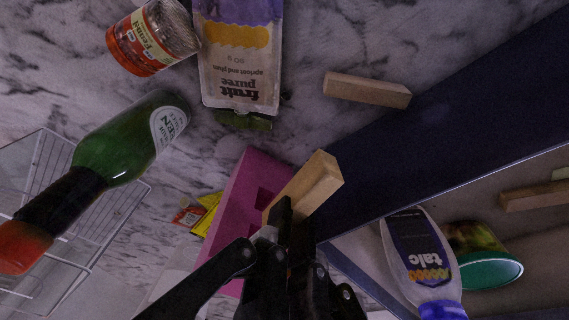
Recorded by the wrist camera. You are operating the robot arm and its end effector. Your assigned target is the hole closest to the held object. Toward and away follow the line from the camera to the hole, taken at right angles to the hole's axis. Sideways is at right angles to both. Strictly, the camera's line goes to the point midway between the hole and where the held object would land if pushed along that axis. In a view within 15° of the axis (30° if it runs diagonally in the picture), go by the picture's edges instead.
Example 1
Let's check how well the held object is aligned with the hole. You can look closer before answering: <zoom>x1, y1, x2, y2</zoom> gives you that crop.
<zoom>190, 140, 370, 320</zoom>
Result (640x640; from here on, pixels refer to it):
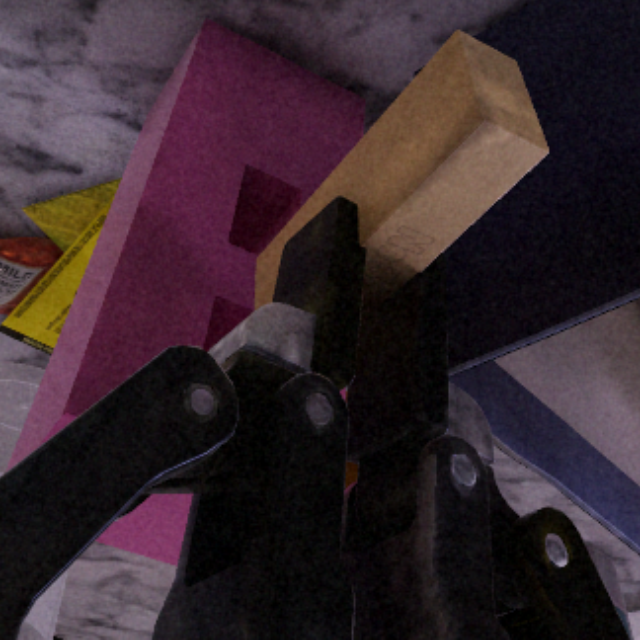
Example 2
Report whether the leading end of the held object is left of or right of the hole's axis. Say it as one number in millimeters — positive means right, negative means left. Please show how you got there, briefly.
Leading end at (282, 314), hole at (239, 361)
Gap along the axis ≈ 21.9 mm
Pushed straight in, it lands at (238, 359)
Its miss has a component of 2.2 px left
Scale that way ≈ 4.3 px/mm
Offset = 2.2 / 4.3 = 0.5 mm
=> -0.5
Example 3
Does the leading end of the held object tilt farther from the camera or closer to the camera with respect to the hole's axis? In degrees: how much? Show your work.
Leading end at (282, 314)
50 mm back along its center line: (415, 175)
If it were straight, that would be at (409, 183)
The difference has a component of 11.0 px farther from the camera
At about 3.13 px/mm, that's 11.0 / 3.13 = 3.5 mm
Its rear end leans asin(3.5 / 50) = 4° that way, so its leading end points closer to the camera
=> Closer, 4 degrees
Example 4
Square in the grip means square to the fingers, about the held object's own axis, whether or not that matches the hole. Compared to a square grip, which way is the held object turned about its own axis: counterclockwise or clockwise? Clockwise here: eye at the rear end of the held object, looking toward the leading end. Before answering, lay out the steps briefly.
Across its leading end, its midline runs from (253, 304) to (310, 324)
Square in the fingers, that would run from (253, 301) to (310, 326)
So it's rolled about 6° counterclockwise
=> Counterclockwise
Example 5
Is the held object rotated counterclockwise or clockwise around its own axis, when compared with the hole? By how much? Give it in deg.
Counterclockwise, 6 degrees
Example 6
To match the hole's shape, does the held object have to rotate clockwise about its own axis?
Yes
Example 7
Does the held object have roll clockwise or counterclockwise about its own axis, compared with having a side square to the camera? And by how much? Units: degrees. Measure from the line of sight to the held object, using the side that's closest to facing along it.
Counterclockwise, 35 degrees
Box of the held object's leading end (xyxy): [250, 258, 311, 375]
